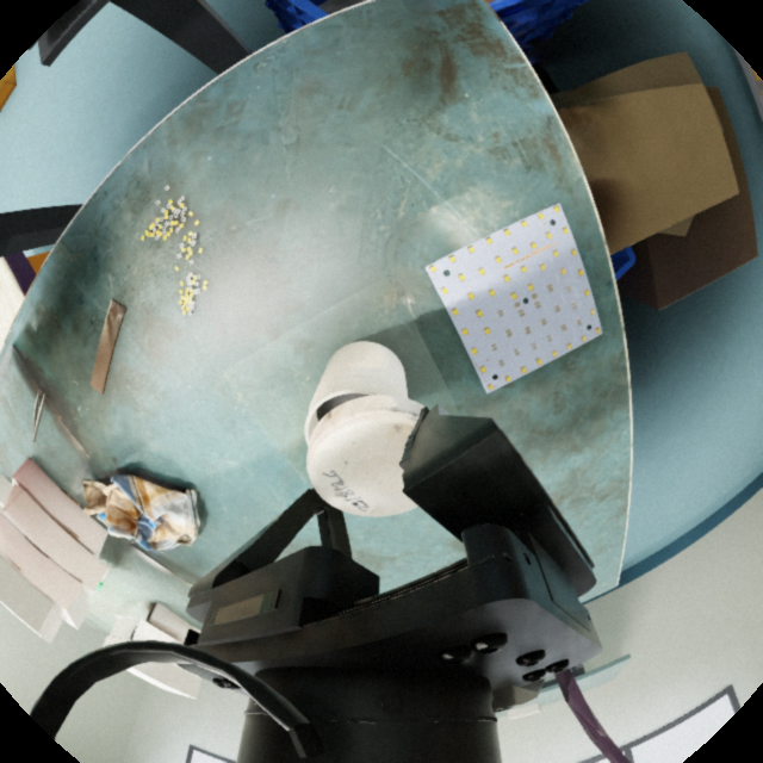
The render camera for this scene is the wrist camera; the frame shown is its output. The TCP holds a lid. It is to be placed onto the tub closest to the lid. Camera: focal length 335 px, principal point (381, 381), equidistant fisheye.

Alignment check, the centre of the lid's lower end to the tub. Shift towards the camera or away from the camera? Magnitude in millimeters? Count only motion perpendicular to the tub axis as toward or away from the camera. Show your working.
Leading end at (378, 451), tub at (356, 437)
Gap along the axis ≈ 15.2 mm
Pushed straight on, it lands at (378, 432)
Its miss has a component of 6.7 px towards the camera
Scale that way ≈ 1.65 px/mm
Offset = 6.7 / 1.65 = 4.1 mm
=> away, 4.1 mm
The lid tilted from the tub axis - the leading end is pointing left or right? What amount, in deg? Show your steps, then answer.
Leading end at (378, 451)
10 mm back along its center line: (379, 466)
If it were straight, that would be at (377, 465)
The difference has a component of 2.5 px right
At about 2.32 px/mm, that's 2.5 / 2.32 = 1.1 mm
Its tail end leans asin(1.1 / 10) = 6° that way, so its leading end points left
=> left, 6 degrees
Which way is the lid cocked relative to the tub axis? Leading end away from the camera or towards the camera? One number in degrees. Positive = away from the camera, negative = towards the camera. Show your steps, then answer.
If it were straight, the lid would be seen about 38° from end-on
It's seen about 43° from end-on
Its tail end leans 43 - 38 = 5° away from the camera, so its leading end points towards the camera
=> -5
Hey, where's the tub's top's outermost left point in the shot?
(304, 431)
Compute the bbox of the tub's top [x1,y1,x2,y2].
[304, 389, 410, 476]
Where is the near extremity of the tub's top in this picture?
(360, 389)
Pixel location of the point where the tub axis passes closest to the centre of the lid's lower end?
(354, 455)
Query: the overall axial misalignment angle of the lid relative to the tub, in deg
8 degrees
